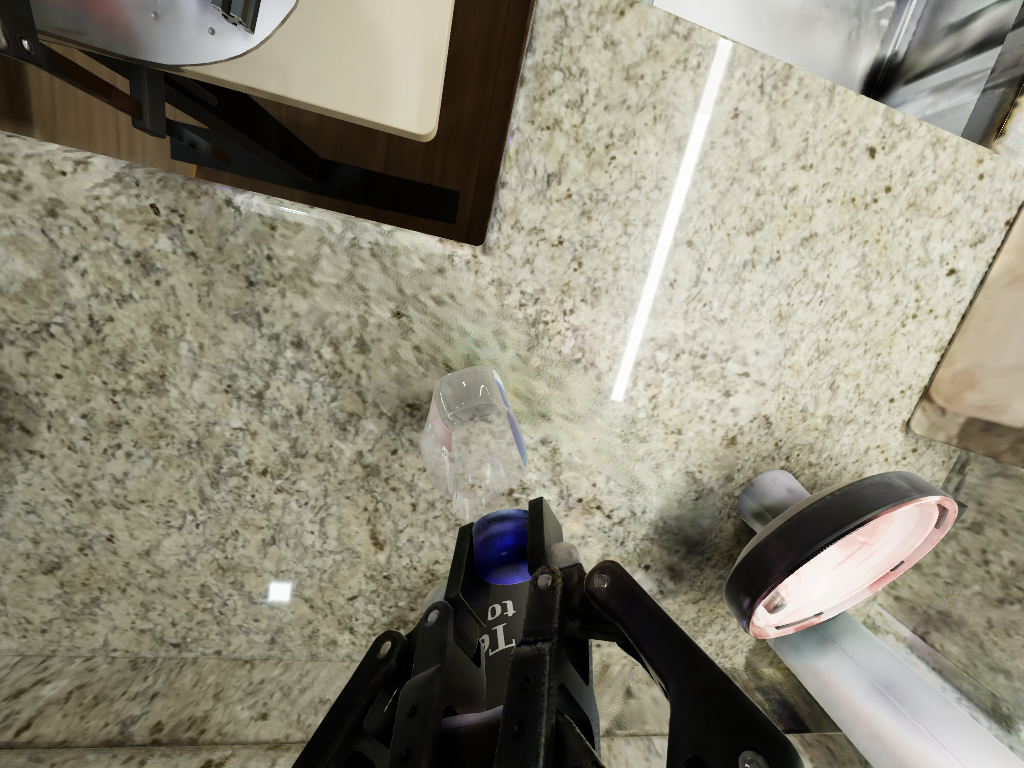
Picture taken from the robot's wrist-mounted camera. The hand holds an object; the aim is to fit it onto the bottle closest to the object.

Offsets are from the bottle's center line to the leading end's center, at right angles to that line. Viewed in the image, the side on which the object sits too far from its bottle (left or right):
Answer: Right

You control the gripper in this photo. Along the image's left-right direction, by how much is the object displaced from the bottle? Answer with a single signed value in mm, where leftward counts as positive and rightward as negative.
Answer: -12 mm

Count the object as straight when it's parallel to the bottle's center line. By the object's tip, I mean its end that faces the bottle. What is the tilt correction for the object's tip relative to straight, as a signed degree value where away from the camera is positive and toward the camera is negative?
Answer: +25°
